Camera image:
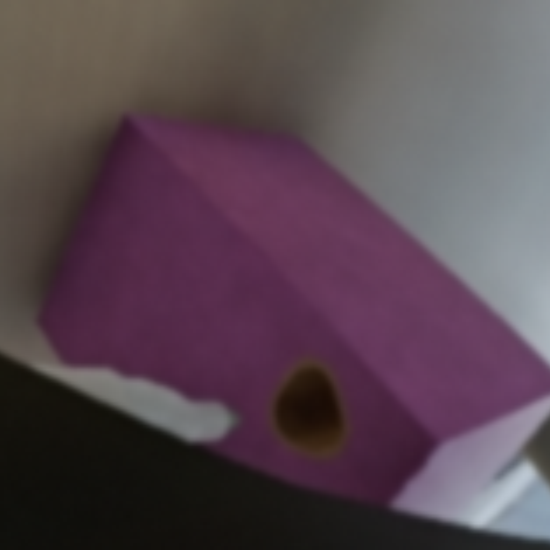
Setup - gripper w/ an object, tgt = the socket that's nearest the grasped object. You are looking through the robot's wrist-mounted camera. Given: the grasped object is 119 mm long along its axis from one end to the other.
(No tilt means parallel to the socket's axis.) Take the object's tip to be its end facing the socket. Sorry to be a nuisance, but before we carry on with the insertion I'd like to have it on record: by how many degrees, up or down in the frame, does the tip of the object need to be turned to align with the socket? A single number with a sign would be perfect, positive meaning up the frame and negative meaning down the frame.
+6°

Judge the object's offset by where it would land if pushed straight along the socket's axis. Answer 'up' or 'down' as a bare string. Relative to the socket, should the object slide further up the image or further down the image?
down

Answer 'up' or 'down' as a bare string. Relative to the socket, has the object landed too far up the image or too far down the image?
up

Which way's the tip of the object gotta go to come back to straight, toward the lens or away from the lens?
Toward

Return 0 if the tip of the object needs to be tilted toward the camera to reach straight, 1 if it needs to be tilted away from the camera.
0
